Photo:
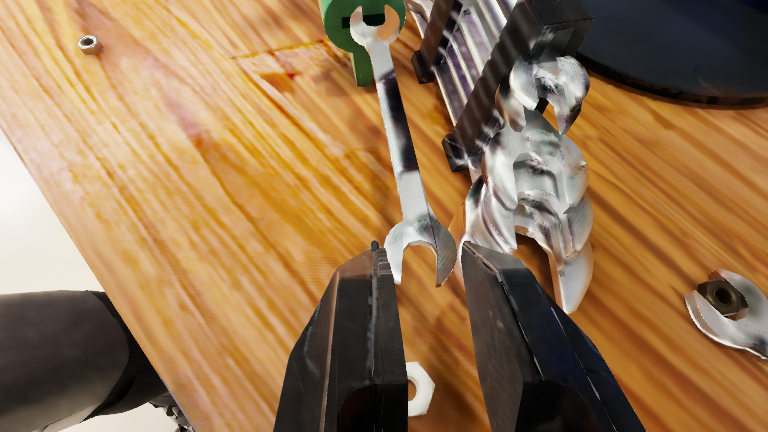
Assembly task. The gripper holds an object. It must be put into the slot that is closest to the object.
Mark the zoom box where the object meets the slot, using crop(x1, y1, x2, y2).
crop(260, 0, 450, 190)
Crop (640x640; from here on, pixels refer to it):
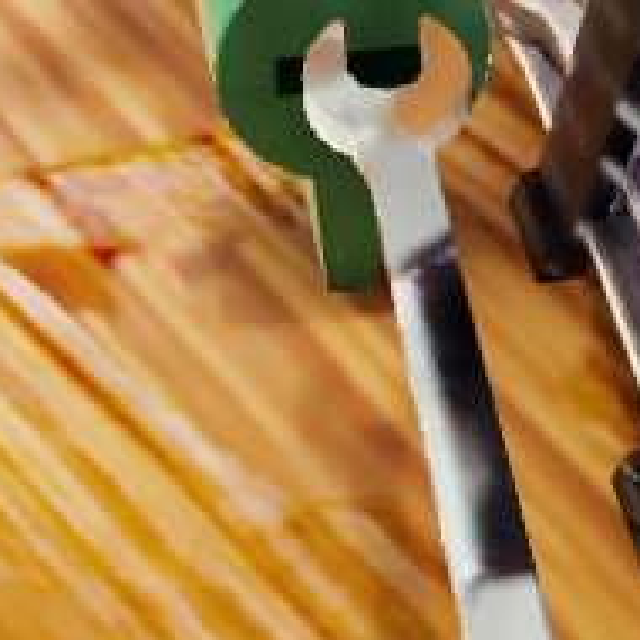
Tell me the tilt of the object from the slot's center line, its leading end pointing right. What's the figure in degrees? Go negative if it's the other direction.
+3
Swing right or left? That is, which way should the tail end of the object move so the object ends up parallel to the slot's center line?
right
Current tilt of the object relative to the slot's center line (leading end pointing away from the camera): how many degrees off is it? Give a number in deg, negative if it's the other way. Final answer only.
-1
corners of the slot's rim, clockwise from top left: (274, 58), (435, 43), (432, 81), (276, 97)
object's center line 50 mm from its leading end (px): (457, 423)
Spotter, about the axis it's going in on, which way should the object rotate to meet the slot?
Clockwise
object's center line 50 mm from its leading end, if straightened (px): (487, 410)
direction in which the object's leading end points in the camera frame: [-0.16, -0.90, 0.40]
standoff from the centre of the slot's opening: 8.1 mm
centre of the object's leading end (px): (377, 31)
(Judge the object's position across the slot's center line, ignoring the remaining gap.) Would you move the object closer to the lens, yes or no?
No
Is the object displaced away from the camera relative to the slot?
No
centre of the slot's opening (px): (355, 70)
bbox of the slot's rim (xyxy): [274, 43, 435, 97]
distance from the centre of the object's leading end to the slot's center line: 11.1 mm
